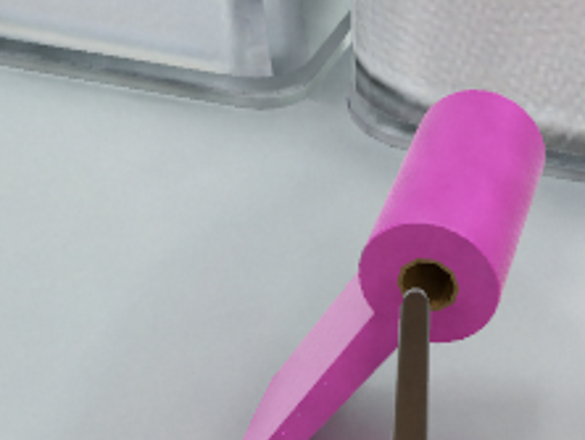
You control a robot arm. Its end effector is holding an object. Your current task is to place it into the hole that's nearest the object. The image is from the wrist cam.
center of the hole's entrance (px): (428, 285)
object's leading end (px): (415, 296)
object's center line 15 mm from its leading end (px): (412, 373)
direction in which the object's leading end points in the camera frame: [0.02, -0.80, 0.60]
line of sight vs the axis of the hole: 38.1°
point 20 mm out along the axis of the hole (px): (394, 370)
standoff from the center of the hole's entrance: 8 mm
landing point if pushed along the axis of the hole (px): (428, 263)
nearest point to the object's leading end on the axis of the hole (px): (415, 318)
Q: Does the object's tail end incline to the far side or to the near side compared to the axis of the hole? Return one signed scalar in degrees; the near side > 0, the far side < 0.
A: -2.4
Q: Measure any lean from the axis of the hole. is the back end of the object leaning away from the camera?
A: yes
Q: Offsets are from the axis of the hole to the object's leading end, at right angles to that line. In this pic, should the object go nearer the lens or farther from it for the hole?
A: Farther
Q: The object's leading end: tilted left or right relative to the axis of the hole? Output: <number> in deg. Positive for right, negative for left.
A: -13.2
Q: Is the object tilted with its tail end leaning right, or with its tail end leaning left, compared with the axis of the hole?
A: right
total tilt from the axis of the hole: 13.4°
